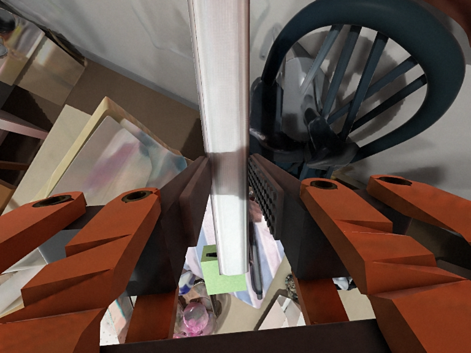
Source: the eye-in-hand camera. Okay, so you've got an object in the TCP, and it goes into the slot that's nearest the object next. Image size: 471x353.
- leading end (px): (234, 273)
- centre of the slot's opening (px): (222, 253)
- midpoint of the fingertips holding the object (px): (229, 169)
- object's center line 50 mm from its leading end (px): (232, 237)
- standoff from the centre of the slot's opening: 3.0 mm
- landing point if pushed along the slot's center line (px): (234, 275)
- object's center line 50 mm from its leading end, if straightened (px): (229, 235)

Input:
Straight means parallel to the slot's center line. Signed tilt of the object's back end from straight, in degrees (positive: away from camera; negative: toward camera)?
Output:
-4°

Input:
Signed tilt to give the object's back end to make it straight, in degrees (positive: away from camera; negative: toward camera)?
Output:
+4°

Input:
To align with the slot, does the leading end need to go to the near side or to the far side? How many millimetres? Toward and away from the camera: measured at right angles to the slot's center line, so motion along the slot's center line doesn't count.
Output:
far side, 30.9 mm

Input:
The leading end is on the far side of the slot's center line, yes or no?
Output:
no

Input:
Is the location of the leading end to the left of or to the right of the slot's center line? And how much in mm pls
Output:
right, 10.4 mm

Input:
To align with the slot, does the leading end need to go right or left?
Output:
left
